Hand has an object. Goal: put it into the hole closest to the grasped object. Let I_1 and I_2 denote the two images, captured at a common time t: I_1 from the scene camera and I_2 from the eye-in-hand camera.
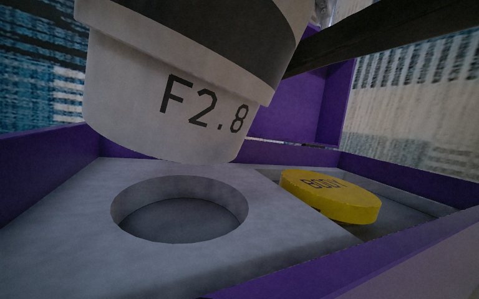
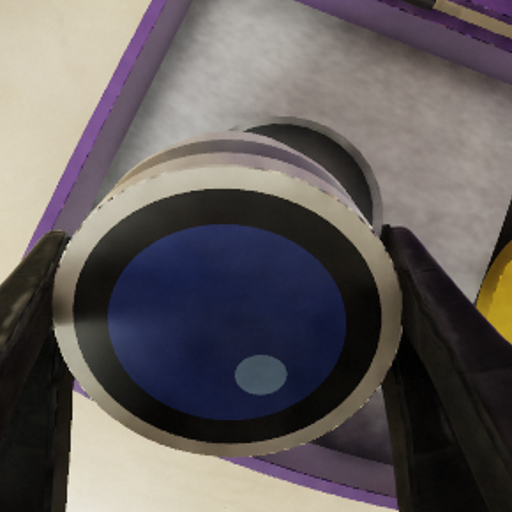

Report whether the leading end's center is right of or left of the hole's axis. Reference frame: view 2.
left
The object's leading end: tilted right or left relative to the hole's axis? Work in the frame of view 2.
left
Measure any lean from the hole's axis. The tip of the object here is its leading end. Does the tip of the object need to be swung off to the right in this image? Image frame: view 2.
Yes.
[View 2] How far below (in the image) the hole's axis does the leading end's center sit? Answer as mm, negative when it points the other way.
4.1
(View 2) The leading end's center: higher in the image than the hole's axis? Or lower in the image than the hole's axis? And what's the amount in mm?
lower, 4.1 mm
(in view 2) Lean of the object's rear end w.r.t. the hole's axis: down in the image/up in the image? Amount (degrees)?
down, 17 degrees
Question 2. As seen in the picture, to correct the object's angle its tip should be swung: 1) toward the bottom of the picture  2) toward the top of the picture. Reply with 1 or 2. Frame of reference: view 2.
1
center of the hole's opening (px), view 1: (188, 197)
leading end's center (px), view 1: (175, 128)
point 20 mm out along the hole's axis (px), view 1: (193, 156)
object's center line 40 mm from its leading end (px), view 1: (213, 3)
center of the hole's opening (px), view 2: (281, 215)
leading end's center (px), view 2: (231, 234)
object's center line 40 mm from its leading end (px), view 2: (227, 313)
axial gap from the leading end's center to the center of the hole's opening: 32.2 mm
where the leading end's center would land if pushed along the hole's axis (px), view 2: (237, 229)
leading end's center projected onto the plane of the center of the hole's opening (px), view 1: (167, 208)
